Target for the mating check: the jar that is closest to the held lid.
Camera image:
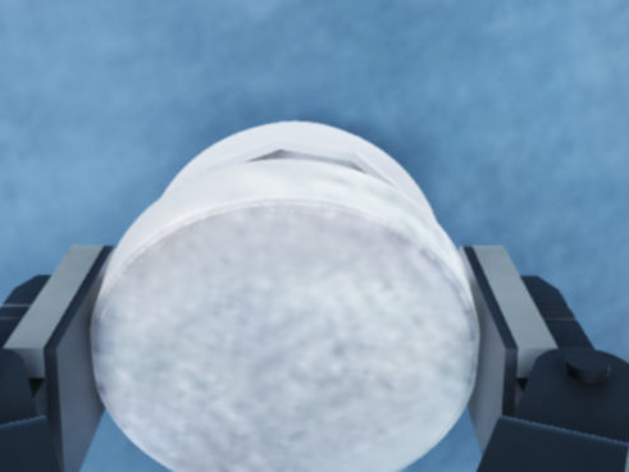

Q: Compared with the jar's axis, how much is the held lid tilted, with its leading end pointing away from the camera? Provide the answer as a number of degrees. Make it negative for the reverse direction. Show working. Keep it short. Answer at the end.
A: Leading end at [287, 313]
10 mm back along its center line: [285, 358]
If it were straight, that would be at [285, 335]
The difference has a component of 24.7 px further from the camera
At about 6.73 px/mm, that's 24.7 / 6.73 = 3.7 mm
Its tail end leans asin(3.7 / 10) = 22° that way, so its leading end points nearer to the camera
Final answer: -22
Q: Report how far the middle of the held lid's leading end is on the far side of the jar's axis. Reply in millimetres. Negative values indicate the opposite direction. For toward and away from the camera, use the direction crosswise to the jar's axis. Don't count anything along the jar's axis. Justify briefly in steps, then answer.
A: Leading end at [287, 313], jar at [293, 287]
Gap along the axis ≈ 14.3 mm
Pushed straight on, it lands at [289, 286]
Its miss has a component of 0.2 px nearer to the camera
Scale that way ≈ 5.76 px/mm
Offset = 0.2 / 5.76 = 0.0 mm
Final answer: 0.0
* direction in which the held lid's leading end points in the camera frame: [-0.01, -0.45, 0.89]
